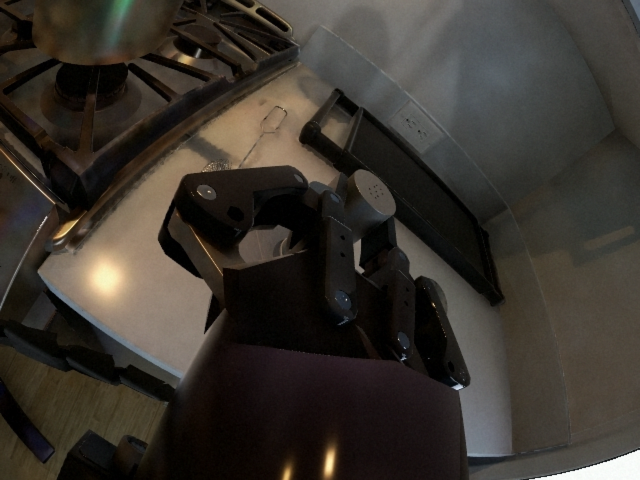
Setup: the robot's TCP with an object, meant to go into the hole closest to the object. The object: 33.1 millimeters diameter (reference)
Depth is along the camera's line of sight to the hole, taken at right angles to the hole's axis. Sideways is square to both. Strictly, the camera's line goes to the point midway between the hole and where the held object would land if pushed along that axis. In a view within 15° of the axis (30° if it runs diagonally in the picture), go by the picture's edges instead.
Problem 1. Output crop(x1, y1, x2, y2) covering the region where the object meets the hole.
crop(200, 180, 370, 350)
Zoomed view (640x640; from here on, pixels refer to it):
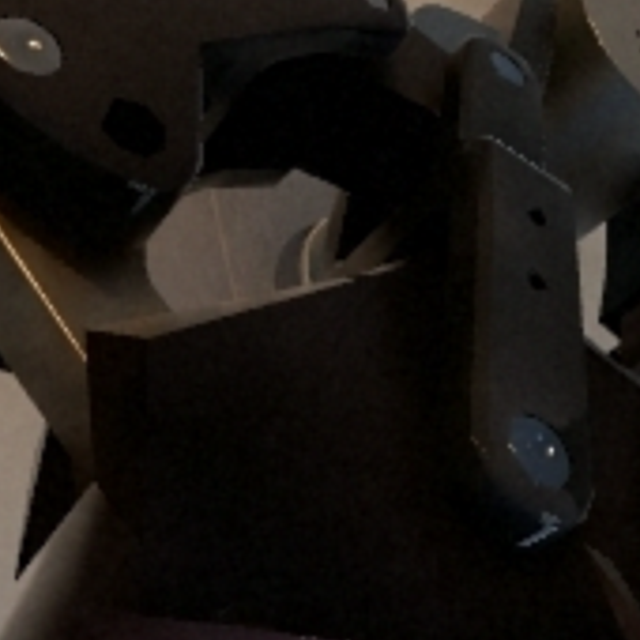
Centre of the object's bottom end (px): (373, 289)
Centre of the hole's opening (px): (356, 302)
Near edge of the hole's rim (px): (301, 348)
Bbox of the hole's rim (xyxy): [274, 222, 432, 386]
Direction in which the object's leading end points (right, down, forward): [-0.58, 0.49, 0.65]
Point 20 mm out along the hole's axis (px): (413, 253)
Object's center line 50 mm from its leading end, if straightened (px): (535, 152)
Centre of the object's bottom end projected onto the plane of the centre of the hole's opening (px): (366, 295)

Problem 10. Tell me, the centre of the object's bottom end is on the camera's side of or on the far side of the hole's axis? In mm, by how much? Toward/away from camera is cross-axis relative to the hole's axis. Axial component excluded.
Far side, 3.2 mm
